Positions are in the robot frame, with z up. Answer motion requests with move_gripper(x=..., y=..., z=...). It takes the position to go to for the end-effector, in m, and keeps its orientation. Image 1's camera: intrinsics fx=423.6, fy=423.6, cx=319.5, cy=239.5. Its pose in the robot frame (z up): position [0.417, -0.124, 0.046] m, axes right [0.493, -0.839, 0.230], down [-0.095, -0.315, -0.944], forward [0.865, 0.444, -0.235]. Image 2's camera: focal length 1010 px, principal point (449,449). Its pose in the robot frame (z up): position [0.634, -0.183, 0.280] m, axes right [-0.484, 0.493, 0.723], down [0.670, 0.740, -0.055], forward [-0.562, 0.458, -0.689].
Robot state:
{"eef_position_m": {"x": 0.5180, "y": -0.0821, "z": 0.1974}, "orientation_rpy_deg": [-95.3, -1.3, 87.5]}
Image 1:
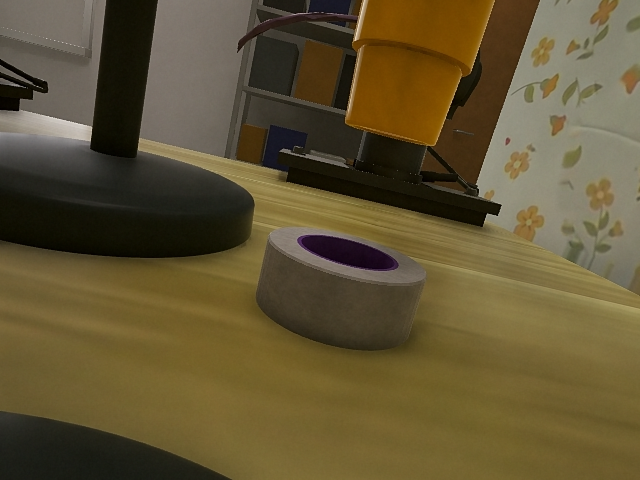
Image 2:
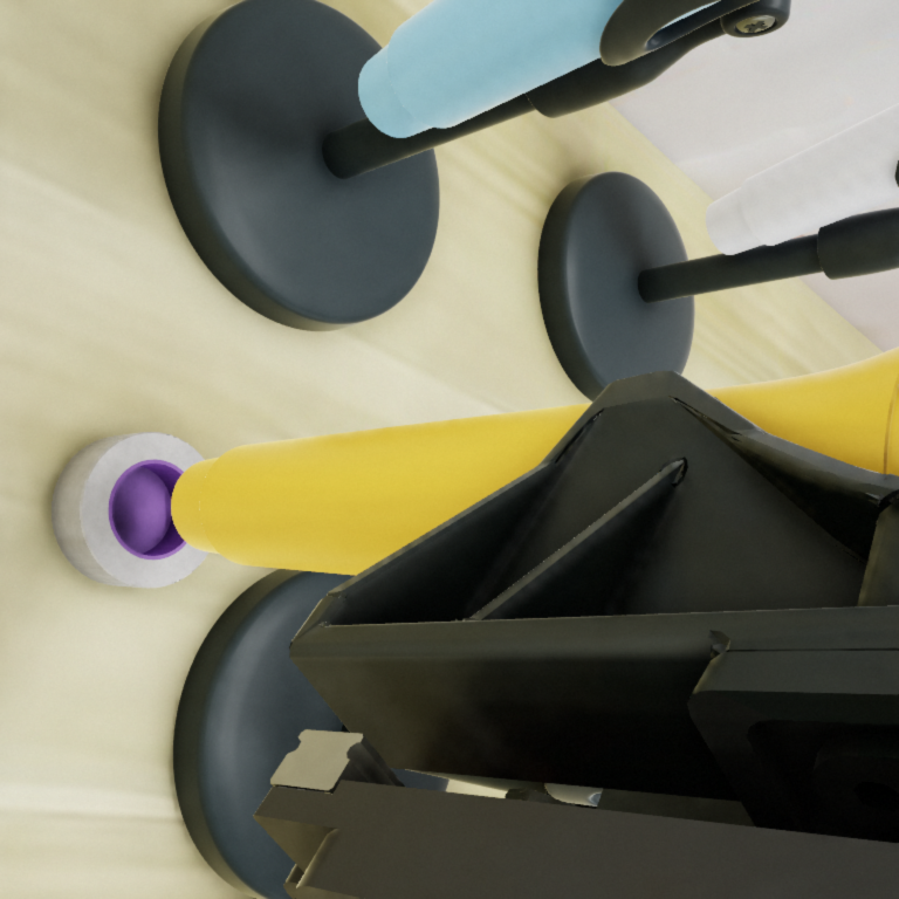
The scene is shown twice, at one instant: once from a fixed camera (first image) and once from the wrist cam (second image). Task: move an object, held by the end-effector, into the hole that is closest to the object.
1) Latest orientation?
[-95.3, -1.3, 87.5]
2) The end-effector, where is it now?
{"x": 0.5180, "y": -0.0821, "z": 0.1974}
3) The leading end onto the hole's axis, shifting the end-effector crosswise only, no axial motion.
move_gripper(x=0.5165, y=-0.0798, z=0.1974)
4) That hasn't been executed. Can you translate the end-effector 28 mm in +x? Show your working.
Now at {"x": 0.5180, "y": -0.0821, "z": 0.1974}
Move by {"x": 0.0280, "y": 0.0000, "z": 0.0000}
x: 0.5180 + 0.0280 = 0.5460
y: -0.0821 + 0.0000 = -0.0821
z: 0.1974 + 0.0000 = 0.1974
Answer: move_gripper(x=0.5460, y=-0.0821, z=0.1974)
